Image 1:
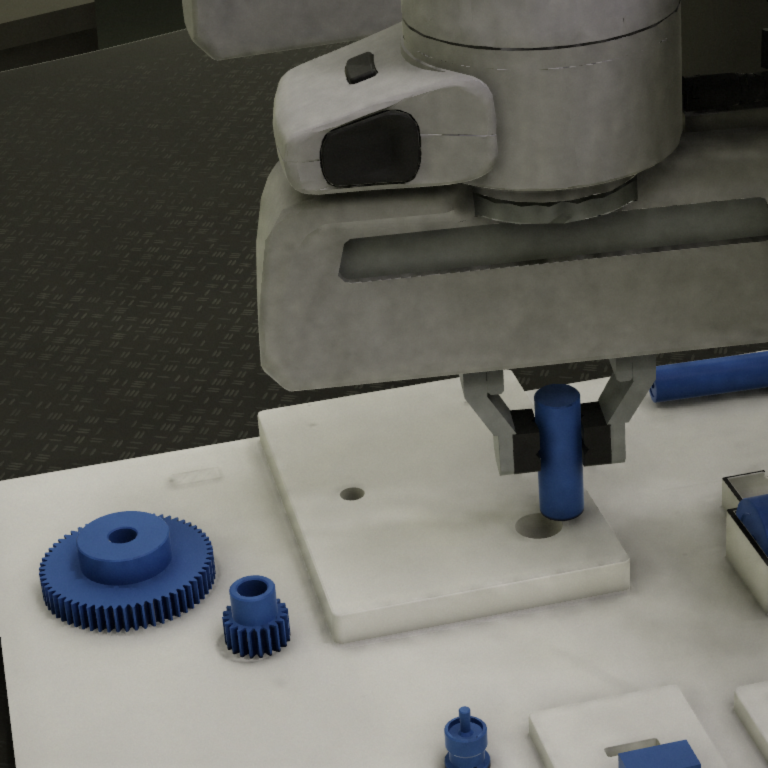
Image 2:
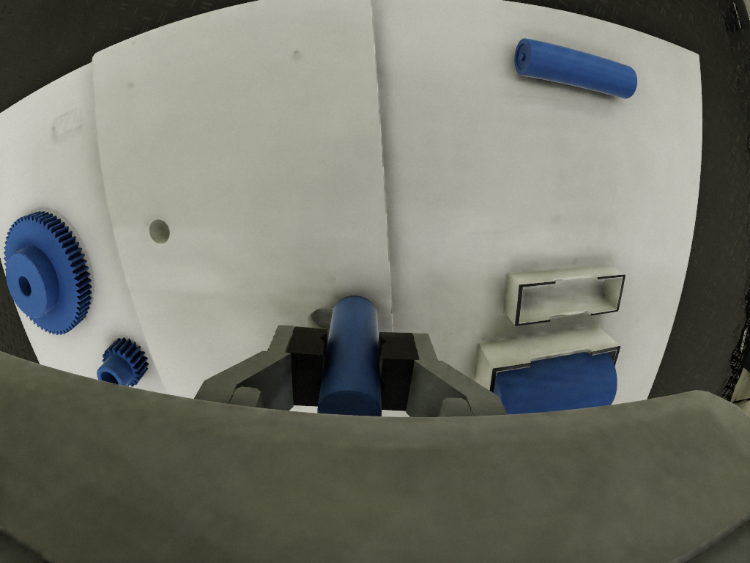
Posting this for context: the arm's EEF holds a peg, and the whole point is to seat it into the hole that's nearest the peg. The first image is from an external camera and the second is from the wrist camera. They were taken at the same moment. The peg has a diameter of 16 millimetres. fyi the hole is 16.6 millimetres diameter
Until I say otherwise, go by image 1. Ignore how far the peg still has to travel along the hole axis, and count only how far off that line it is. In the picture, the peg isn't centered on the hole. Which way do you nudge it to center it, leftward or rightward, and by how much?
Leftward, 8.5 mm

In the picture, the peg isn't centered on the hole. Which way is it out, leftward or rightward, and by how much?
Rightward, 8.5 mm

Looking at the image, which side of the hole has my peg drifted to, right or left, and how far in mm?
Right, 8.5 mm

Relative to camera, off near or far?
Far

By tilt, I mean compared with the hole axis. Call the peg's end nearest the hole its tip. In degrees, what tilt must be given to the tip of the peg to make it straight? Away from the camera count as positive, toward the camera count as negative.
-4°
